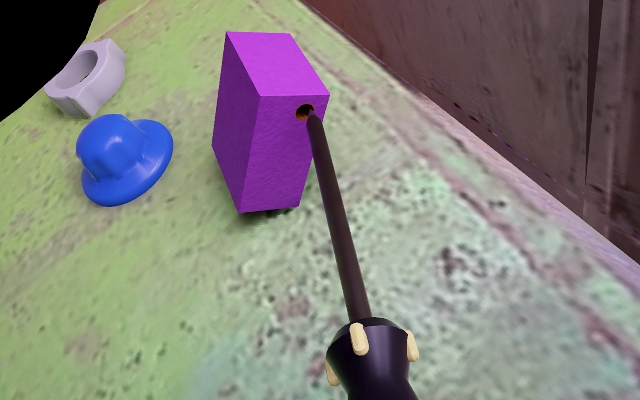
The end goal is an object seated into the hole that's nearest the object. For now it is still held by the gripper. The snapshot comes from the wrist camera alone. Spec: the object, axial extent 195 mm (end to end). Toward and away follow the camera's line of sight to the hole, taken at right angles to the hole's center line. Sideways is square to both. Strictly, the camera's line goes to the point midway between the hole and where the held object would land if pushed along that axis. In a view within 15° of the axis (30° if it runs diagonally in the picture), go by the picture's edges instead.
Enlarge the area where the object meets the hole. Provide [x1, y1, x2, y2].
[260, 60, 370, 170]
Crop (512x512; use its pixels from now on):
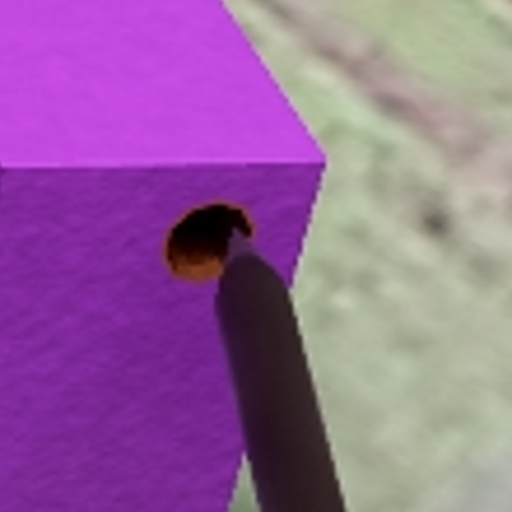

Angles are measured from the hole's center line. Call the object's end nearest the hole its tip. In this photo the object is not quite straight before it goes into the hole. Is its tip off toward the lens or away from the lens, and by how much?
Away from the lens, 8.0°

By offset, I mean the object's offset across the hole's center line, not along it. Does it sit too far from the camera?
No.

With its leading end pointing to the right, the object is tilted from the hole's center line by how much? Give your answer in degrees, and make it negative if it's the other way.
10.6

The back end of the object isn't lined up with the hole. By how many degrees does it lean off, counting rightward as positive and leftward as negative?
-10.6°

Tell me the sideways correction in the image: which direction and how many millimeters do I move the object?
Left, 2.4 mm

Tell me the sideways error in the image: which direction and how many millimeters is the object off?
Right, 2.4 mm

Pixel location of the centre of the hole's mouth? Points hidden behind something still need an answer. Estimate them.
(208,241)

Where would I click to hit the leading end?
(233,224)

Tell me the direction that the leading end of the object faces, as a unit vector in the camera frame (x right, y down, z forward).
[-0.15, -0.69, 0.71]

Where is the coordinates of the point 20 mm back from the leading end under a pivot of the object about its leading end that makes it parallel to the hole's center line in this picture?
(329,381)

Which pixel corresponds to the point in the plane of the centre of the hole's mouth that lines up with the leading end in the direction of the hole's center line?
(217,197)

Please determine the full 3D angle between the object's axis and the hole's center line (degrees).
13.2°

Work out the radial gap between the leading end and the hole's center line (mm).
4.3 mm
